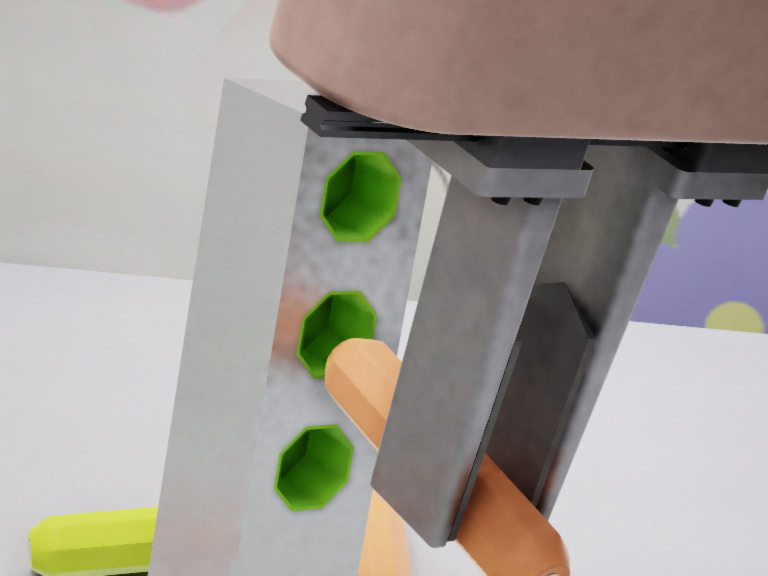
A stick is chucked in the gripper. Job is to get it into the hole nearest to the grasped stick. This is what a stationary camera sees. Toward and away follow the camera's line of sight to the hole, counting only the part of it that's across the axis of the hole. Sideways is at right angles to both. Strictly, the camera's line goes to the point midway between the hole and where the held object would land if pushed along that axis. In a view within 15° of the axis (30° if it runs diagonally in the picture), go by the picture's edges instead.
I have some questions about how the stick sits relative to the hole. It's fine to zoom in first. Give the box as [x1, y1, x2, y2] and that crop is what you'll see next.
[220, 270, 430, 480]
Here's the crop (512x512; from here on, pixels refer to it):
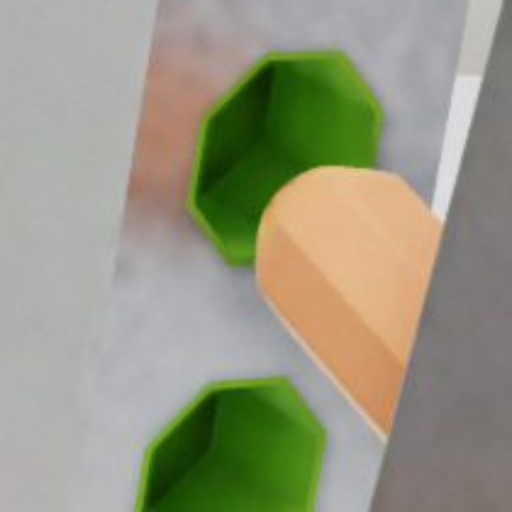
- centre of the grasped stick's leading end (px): (307, 213)
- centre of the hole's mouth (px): (285, 158)
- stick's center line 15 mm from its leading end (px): (387, 302)
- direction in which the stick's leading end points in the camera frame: [-0.51, -0.54, 0.67]
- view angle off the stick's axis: 48.6°
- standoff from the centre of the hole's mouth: 0.0061 m
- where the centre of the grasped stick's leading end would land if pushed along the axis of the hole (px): (272, 192)
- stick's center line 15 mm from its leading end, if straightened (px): (398, 266)
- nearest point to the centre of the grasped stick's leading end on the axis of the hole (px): (321, 178)
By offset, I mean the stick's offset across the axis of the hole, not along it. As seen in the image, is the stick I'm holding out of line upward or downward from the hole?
downward
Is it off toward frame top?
No
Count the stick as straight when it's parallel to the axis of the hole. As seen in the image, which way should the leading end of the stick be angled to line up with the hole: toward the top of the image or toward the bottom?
bottom
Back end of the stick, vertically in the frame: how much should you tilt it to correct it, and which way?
13.3°, up
